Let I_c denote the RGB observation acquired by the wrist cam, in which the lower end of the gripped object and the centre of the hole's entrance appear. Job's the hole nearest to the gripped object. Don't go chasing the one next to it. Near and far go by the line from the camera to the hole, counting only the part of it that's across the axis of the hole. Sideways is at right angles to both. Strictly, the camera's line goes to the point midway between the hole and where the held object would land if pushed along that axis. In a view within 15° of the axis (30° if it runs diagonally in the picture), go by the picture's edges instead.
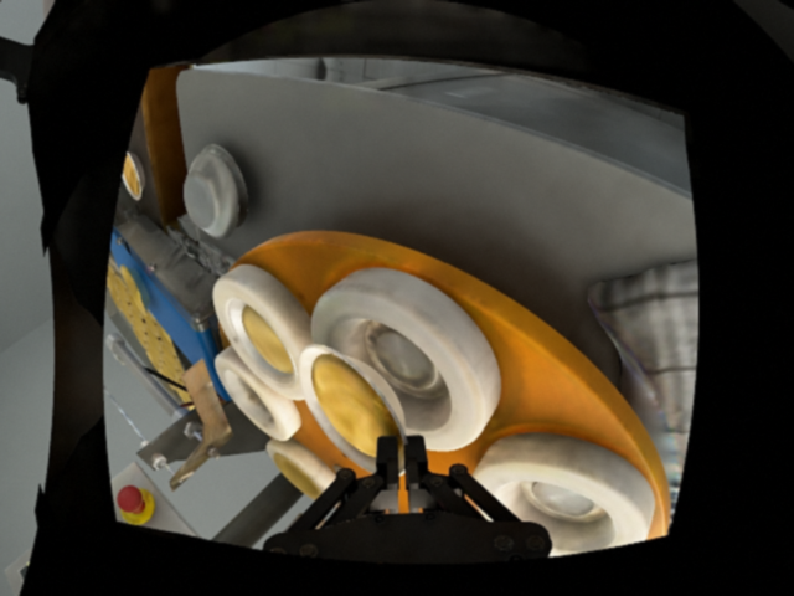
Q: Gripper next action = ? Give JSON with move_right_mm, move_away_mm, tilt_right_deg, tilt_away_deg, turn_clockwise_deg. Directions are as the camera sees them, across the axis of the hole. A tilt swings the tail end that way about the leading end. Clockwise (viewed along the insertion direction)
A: {"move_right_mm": 0.3, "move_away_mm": -6.6, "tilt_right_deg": 8, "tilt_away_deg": 1, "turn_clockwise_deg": 0}
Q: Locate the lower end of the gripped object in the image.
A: (368, 399)
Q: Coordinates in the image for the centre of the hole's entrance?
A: (388, 379)
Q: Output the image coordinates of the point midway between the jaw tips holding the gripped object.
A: (400, 438)
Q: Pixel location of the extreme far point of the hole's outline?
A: (365, 403)
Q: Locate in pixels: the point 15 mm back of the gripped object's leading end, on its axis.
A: (346, 416)
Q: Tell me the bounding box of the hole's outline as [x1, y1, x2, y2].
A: [334, 319, 450, 431]
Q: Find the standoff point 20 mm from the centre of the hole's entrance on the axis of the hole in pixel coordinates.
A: (363, 406)
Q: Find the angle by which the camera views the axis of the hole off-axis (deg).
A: 58 deg
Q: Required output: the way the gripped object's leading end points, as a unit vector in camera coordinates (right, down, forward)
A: [0.66, -0.39, 0.64]
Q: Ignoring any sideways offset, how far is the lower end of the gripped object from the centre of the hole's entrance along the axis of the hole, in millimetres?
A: 12.0 mm
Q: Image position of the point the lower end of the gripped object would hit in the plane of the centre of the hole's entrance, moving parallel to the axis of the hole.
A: (383, 384)
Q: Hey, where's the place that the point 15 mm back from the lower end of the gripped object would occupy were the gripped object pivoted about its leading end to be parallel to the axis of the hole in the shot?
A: (349, 419)
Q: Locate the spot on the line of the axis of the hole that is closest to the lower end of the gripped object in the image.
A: (373, 395)
